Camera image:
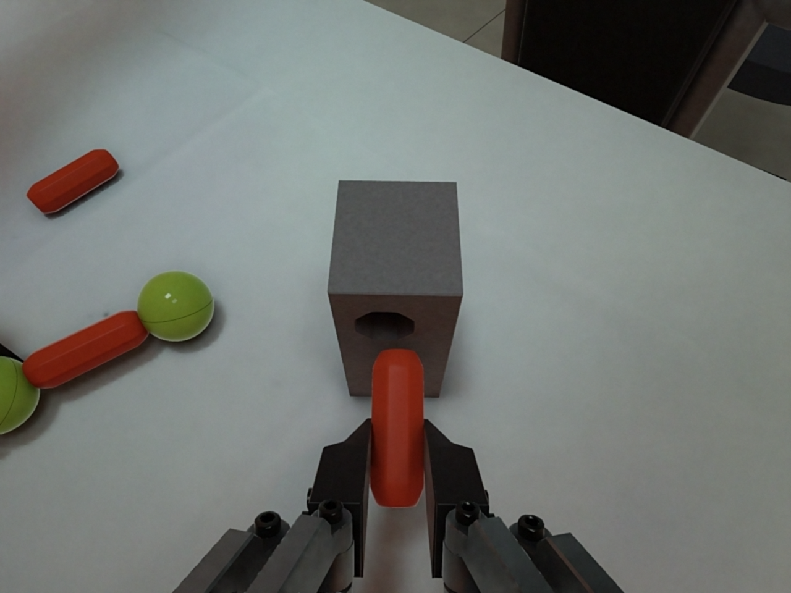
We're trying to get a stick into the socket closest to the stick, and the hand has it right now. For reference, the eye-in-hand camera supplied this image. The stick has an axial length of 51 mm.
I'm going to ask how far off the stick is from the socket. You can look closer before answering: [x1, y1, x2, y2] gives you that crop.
[250, 290, 530, 570]
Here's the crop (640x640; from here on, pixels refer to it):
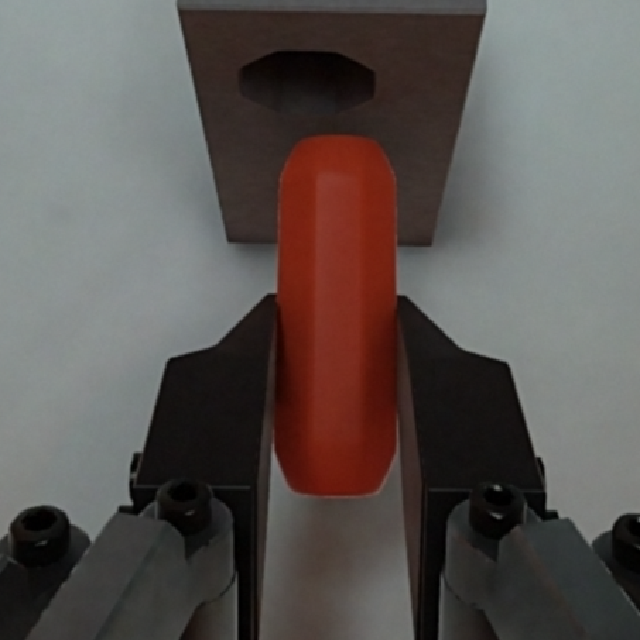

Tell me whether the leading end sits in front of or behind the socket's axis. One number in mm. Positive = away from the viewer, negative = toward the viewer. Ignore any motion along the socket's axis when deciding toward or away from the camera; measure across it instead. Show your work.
Leading end at (338, 142), socket at (307, 84)
Gap along the axis ≈ 7.1 mm
Pushed straight in, it lands at (338, 102)
Its miss has a component of 17.1 px away from the viewer
Scale that way ≈ 2.9 px/mm
Offset = 17.1 / 2.9 = 5.9 mm
Answer: +5.9

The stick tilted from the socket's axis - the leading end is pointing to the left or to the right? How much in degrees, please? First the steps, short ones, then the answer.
Leading end at (338, 142)
50 mm back along its center line: (334, 487)
If it were straight, that would be at (332, 484)
The difference has a component of 3.5 px to the right
At about 7.26 px/mm, that's 3.5 / 7.26 = 0.5 mm
Its tail end leans asin(0.5 / 50) = 1° that way, so its leading end points to the left
Answer: 1° left

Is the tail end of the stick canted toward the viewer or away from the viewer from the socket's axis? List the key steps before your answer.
If it were straight, the stick would be seen about 65° from end-on
It's seen about 78° from end-on
Its tail end leans 78 - 65 = 13° away from the viewer, so its leading end points toward the viewer
Answer: away

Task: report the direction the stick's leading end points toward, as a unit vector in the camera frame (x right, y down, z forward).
[0.01, -0.95, 0.32]

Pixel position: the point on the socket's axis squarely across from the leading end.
(305, 125)

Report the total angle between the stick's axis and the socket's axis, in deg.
12
